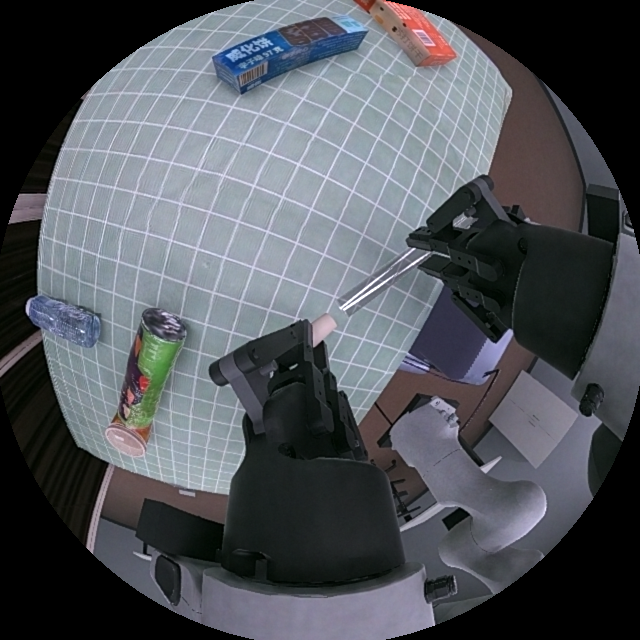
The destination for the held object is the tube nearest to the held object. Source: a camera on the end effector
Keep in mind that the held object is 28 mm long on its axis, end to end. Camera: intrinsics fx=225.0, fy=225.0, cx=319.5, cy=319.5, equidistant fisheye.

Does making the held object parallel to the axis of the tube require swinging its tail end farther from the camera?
Yes

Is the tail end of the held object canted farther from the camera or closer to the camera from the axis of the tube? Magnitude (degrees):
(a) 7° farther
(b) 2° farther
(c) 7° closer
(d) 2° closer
c

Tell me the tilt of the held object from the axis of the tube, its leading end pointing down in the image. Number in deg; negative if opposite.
-2
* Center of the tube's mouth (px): [341, 309]
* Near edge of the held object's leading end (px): [332, 318]
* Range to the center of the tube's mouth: 19.7 cm
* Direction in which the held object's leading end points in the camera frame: [0.78, -0.62, 0.10]
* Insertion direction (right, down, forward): [0.81, -0.59, -0.02]
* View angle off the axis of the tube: 85°
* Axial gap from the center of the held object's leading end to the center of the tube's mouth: 11.7 mm
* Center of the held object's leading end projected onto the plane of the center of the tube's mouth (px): [342, 311]
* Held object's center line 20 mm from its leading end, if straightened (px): [313, 332]
